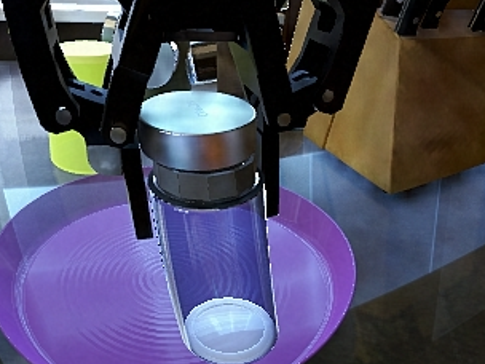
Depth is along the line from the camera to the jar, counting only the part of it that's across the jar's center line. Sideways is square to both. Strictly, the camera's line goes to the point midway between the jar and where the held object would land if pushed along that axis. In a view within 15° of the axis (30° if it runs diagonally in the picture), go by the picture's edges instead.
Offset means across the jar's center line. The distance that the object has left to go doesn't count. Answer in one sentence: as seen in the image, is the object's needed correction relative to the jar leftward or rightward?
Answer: Its needed correction is rightward.
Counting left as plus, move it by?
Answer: -2.0 mm
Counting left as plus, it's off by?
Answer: 2.0 mm
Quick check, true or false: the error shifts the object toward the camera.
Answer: False
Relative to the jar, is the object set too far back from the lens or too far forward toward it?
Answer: Too far back from the lens, 5.8 mm.
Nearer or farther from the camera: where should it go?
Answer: nearer
